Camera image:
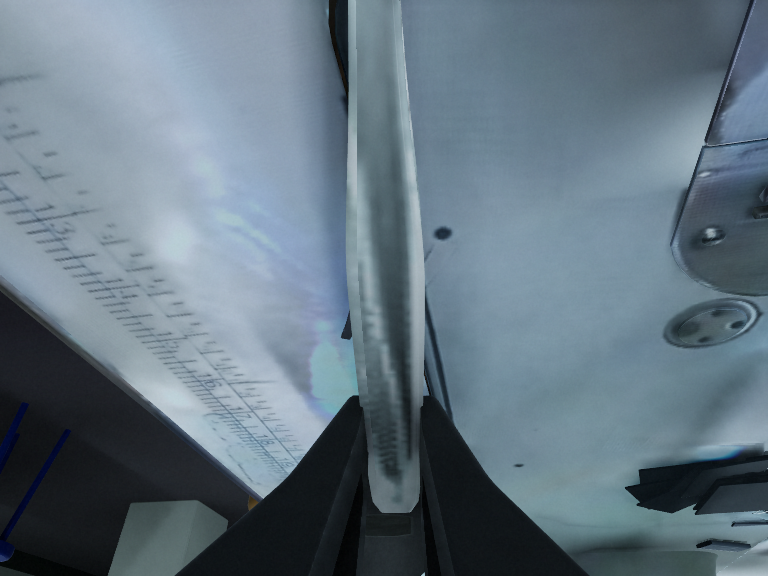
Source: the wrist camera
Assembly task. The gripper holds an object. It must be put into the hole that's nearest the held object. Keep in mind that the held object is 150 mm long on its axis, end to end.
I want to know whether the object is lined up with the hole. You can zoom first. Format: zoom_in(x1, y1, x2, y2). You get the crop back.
zoom_in(270, 326, 520, 576)
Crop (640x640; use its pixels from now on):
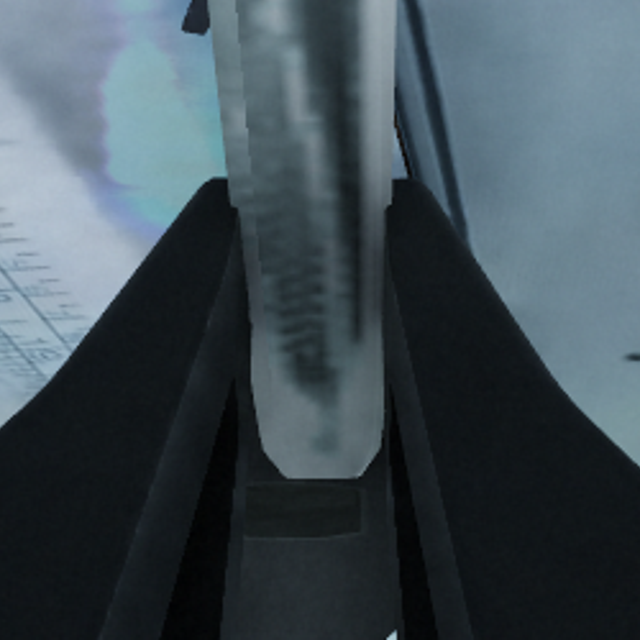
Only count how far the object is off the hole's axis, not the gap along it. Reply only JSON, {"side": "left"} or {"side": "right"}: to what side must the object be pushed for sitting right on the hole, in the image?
{"side": "left"}
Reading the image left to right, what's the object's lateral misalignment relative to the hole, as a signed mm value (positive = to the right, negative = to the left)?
+3 mm
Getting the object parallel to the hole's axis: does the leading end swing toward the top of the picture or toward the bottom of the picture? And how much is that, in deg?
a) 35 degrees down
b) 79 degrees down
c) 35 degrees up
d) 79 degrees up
c
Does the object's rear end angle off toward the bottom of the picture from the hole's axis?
no
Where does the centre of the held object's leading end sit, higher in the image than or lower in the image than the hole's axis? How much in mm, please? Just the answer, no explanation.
higher, 5 mm
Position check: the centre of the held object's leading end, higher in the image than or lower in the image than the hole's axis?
higher
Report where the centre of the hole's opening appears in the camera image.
[294, 511]
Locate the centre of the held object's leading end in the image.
[322, 461]
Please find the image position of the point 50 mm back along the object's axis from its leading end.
[311, 132]
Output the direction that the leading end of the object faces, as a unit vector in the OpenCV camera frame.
[0.03, 0.74, 0.67]
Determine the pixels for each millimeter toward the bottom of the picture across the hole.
11.1
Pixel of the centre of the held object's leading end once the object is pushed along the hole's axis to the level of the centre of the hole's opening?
[322, 453]
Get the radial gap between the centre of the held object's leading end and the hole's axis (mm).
6 mm
